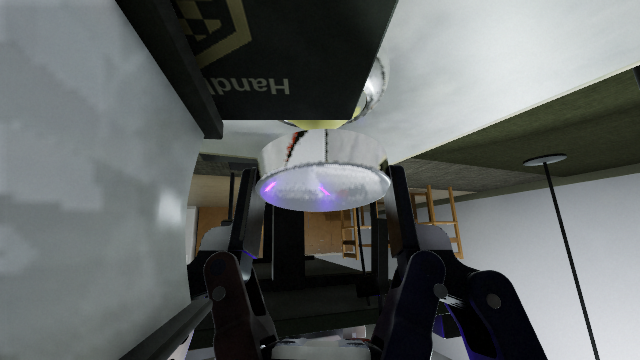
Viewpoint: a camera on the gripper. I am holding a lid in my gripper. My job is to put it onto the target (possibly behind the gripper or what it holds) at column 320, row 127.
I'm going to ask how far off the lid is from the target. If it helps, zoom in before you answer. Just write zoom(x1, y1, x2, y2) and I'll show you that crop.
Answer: zoom(230, 80, 410, 260)
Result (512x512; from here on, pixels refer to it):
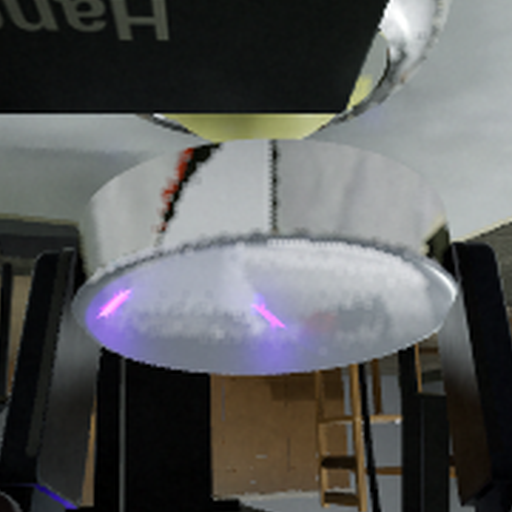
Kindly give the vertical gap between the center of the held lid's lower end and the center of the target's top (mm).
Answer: 21 mm
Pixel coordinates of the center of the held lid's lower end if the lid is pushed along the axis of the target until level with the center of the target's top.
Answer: (258, 135)
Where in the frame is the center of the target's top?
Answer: (256, 135)
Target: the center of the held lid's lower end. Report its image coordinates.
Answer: (262, 245)
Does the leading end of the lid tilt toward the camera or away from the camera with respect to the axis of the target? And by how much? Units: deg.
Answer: away, 10 degrees
